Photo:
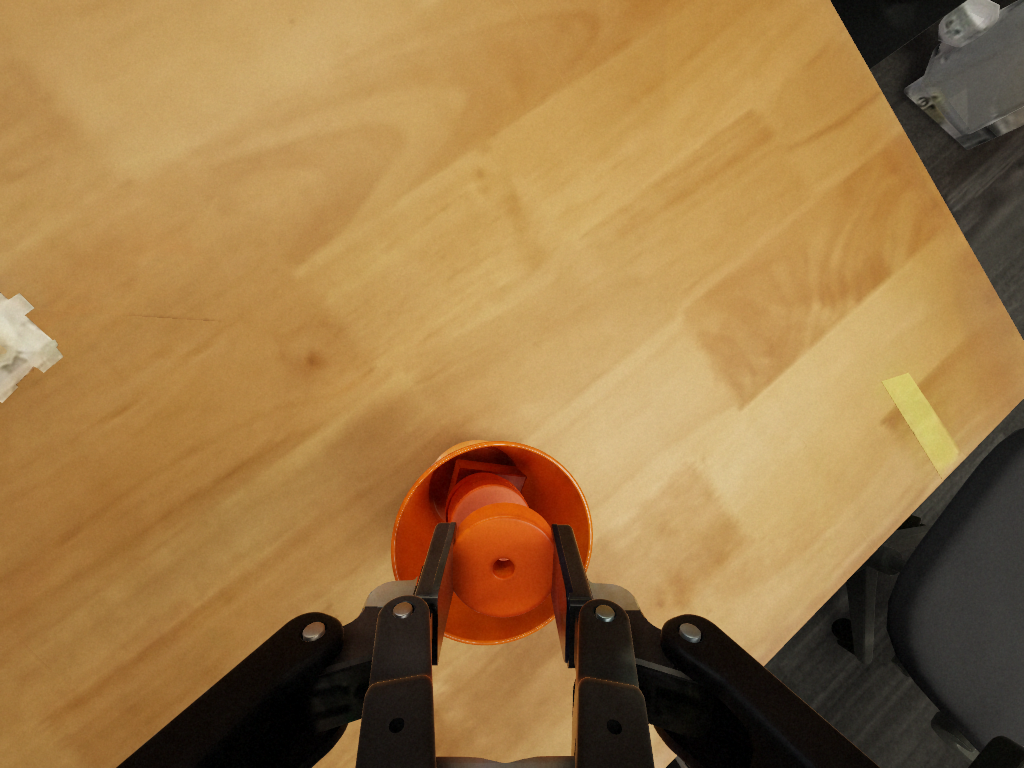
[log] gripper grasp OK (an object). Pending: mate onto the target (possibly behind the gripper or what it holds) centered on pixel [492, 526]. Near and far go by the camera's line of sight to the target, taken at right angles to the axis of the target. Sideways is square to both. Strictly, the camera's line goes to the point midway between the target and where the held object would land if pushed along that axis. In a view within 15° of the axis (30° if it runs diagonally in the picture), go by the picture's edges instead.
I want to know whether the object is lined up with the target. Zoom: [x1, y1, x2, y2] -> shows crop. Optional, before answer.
[360, 410, 610, 660]
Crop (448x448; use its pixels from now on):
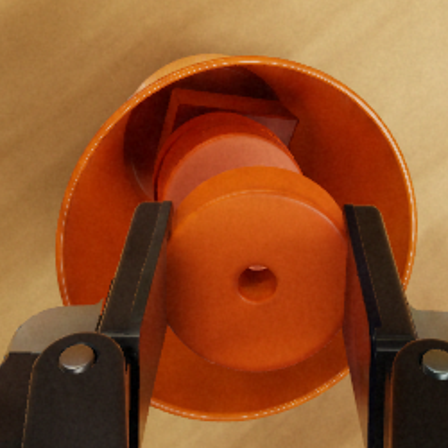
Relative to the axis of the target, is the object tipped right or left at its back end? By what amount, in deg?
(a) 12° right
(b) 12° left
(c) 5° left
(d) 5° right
b
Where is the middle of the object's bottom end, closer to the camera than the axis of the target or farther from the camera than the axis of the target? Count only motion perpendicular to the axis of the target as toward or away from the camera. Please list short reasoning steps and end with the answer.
Leading end at (257, 252), target at (236, 209)
Gap along the axis ≈ 34.4 mm
Pushed straight on, it lands at (234, 194)
Its miss has a component of 14.6 px closer to the camera
Scale that way ≈ 4.05 px/mm
Offset = 14.6 / 4.05 = 3.6 mm
So: Closer
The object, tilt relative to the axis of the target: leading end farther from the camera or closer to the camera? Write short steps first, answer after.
Leading end at (257, 252)
10 mm back along its center line: (257, 284)
If it were straight, that would be at (266, 274)
The difference has a component of 5.6 px farther from the camera
At about 5.33 px/mm, that's 5.6 / 5.33 = 1.1 mm
Its back end leans asin(1.1 / 10) = 6° that way, so its leading end points closer to the camera
So: Closer
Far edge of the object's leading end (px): (291, 330)
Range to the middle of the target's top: 18.8 cm
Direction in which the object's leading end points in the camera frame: [-0.02, -0.18, 0.98]
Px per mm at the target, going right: 4.2
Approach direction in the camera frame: [-0.19, 0.00, 0.98]
